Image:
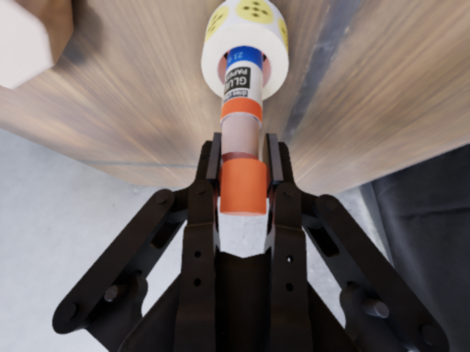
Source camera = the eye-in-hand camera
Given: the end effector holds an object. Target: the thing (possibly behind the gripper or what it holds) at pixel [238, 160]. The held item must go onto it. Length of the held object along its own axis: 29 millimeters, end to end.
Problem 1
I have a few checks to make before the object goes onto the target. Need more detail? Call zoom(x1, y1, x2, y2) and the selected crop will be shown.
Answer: zoom(180, 140, 290, 250)
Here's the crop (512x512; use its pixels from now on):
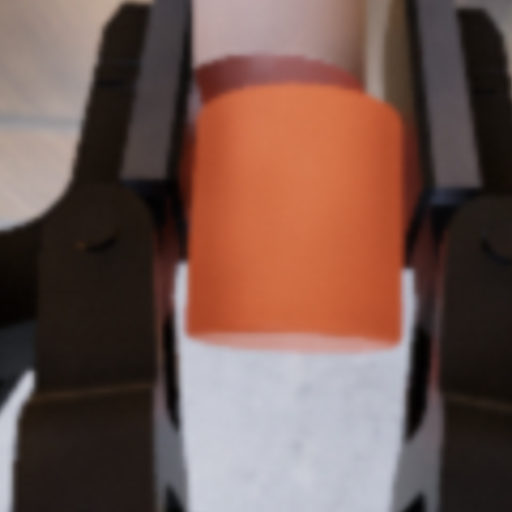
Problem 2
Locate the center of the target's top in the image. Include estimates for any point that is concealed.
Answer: [273, 94]
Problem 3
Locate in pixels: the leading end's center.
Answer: [298, 125]
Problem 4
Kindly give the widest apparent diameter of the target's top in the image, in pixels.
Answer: 183 px
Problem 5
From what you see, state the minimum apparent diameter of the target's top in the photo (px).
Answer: 74 px
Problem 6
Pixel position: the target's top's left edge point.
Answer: [182, 89]
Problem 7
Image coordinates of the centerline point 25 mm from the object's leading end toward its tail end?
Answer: [293, 314]
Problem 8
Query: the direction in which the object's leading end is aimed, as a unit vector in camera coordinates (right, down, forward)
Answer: [0.04, -0.95, 0.31]
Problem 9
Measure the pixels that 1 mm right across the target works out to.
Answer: 7.6
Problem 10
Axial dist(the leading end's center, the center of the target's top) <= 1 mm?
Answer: No
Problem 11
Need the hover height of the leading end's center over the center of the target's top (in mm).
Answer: 3.1 mm
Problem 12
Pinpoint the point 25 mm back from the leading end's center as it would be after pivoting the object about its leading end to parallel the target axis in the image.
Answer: [289, 313]
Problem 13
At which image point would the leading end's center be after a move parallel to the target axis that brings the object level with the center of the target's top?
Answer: [299, 103]
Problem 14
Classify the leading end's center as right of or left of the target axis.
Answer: Right
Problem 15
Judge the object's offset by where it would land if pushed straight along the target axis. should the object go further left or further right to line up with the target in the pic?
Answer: further left
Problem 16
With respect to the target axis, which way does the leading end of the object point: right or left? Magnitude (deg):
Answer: Left, 1.2°
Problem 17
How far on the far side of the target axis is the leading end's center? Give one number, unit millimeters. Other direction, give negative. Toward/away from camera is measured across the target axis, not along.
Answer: 2.8
